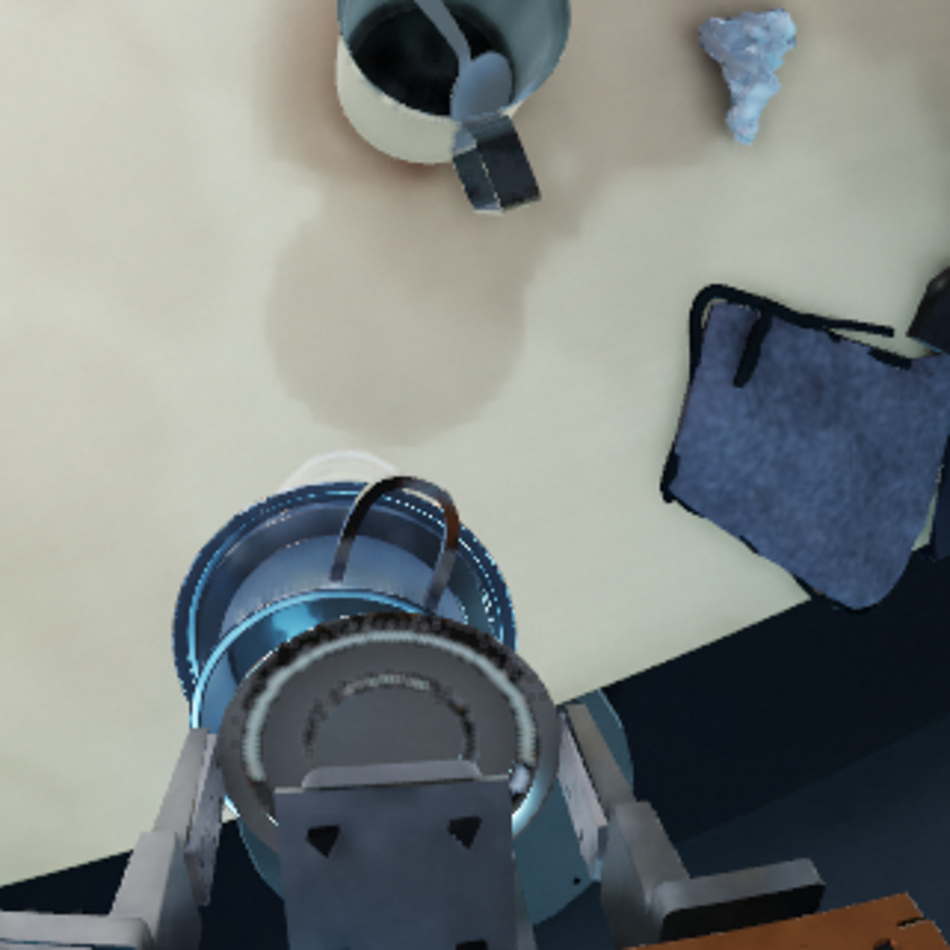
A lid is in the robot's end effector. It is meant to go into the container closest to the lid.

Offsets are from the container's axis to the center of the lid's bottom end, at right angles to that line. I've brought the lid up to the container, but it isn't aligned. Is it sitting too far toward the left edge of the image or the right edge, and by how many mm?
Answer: The right edge, 10 mm
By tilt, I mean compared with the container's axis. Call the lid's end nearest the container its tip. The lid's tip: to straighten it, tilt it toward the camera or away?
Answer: Away, by 5.9°.
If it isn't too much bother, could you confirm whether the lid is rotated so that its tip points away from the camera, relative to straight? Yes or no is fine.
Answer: No
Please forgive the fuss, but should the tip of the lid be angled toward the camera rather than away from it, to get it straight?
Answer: No
